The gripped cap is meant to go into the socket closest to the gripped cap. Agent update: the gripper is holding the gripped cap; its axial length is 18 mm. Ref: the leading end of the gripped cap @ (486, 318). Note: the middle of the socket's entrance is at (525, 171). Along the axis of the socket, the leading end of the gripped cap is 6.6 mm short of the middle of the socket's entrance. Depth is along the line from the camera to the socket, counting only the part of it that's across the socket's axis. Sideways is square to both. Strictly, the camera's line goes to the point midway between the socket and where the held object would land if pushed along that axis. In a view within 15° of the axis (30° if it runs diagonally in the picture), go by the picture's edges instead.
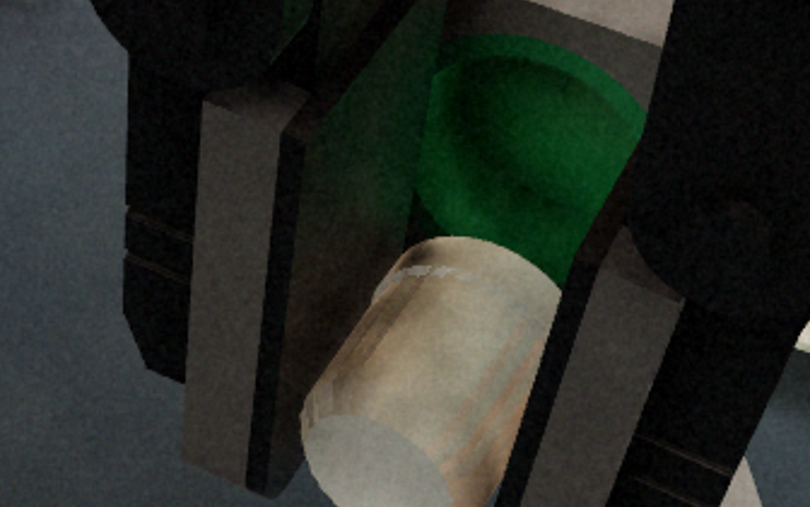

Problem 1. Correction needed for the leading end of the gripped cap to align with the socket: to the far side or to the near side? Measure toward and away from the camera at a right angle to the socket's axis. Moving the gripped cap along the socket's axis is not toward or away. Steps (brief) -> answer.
Leading end at (486, 318), socket at (525, 171)
Gap along the axis ≈ 6.6 mm
Pushed straight in, it lands at (519, 270)
Its miss has a component of 82.8 px to the far side
Scale that way ≈ 9.87 px/mm
Offset = 82.8 / 9.87 = 8.4 mm
Final answer: Near side

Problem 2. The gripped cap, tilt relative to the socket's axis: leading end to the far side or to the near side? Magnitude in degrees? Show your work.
Leading end at (486, 318)
10 mm back along its center line: (426, 404)
If it were straight, that would be at (430, 397)
The difference has a component of 9.0 px to the far side
At about 9.55 px/mm, that's 9.0 / 9.55 = 0.9 mm
Its back end leans asin(0.9 / 10) = 5° that way, so its leading end points to the near side
Final answer: Near side, 5°

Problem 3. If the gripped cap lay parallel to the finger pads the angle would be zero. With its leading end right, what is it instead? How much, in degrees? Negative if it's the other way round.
+3
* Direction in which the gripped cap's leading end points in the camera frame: [0.38, -0.63, 0.68]
